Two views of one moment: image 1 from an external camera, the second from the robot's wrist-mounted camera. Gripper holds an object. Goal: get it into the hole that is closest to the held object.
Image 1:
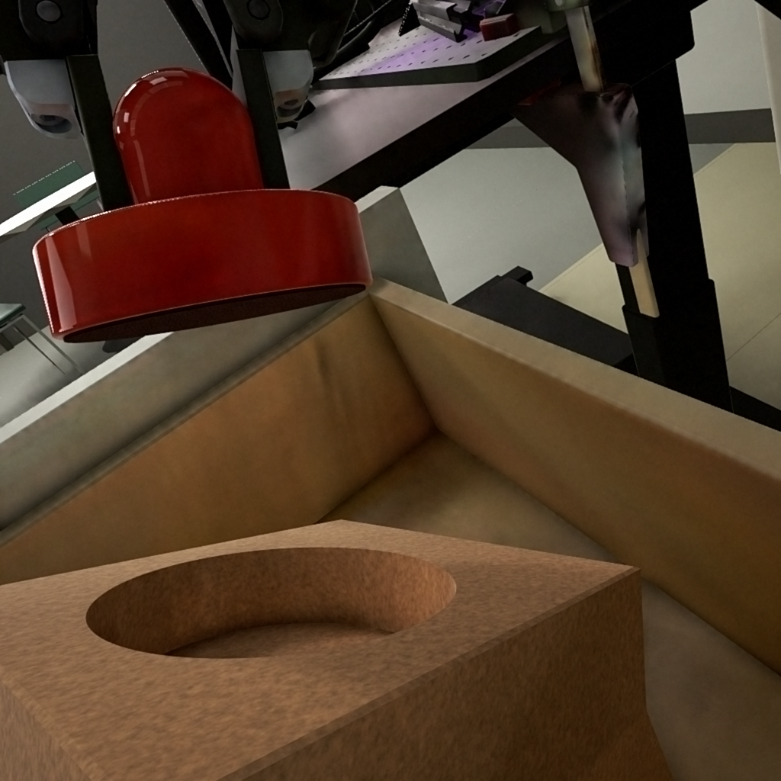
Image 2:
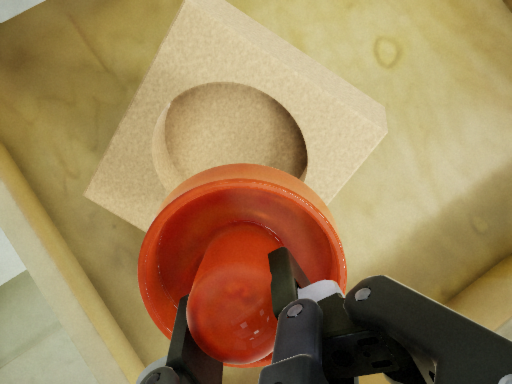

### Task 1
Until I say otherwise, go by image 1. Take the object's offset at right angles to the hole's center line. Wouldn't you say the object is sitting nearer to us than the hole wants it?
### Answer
No

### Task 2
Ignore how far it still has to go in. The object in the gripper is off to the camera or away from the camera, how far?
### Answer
Away from the camera, 17.6 mm.

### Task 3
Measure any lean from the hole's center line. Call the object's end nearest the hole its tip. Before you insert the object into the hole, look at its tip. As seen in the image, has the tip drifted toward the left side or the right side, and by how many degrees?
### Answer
The right side, 11.1 degrees

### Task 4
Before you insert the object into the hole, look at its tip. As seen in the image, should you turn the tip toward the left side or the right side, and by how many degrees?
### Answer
The left side, 11.1 degrees

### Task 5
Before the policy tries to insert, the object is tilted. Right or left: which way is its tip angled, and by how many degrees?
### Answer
Right, 11.1 degrees

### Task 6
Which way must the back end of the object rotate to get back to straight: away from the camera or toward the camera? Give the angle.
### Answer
Away from the camera, 6.3°

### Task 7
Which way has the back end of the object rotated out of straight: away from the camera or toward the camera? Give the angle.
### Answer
Toward the camera, 6.3°

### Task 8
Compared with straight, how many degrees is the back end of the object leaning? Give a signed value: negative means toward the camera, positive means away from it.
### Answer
-6.3°

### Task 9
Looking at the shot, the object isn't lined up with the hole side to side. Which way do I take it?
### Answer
Right

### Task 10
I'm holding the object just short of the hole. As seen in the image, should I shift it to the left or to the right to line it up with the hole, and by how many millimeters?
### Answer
To the right, 11.9 mm

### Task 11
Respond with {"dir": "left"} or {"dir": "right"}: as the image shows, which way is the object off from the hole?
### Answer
{"dir": "left"}
